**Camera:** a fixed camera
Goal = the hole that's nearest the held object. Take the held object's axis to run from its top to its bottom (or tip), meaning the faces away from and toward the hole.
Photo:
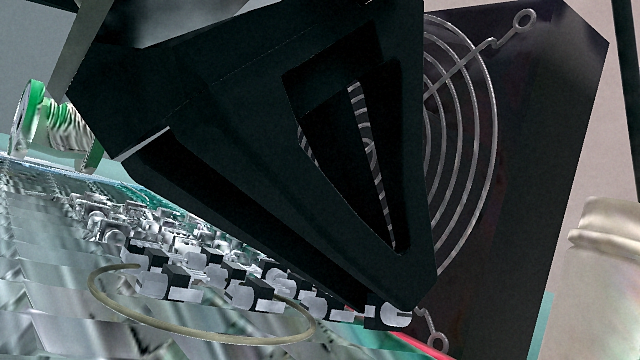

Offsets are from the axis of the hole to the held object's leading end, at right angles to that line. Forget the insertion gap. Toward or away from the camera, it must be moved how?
Toward the camera
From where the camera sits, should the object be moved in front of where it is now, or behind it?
in front
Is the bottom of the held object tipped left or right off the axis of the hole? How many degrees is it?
11.1 degrees right
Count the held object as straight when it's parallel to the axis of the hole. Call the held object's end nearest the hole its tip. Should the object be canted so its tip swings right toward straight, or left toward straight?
Left
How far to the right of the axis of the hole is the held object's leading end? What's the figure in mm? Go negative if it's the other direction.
+2.4
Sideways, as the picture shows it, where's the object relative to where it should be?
Too far right
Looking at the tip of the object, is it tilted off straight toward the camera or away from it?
Toward
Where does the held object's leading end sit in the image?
[382, 330]
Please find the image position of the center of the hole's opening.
[371, 337]
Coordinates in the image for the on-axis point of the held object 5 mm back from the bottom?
[383, 311]
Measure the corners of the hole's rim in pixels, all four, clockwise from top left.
[318, 321], [384, 329], [424, 353], [355, 346]
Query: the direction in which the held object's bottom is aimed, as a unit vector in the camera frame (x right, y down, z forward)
[-0.10, 0.97, -0.22]
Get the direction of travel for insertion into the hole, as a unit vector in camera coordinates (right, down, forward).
[-0.26, 0.96, -0.02]
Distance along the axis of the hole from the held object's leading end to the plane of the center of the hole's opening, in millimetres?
2.2 mm
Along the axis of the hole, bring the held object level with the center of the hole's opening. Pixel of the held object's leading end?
[380, 338]
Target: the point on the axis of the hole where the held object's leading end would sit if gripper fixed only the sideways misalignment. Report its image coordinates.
[373, 329]
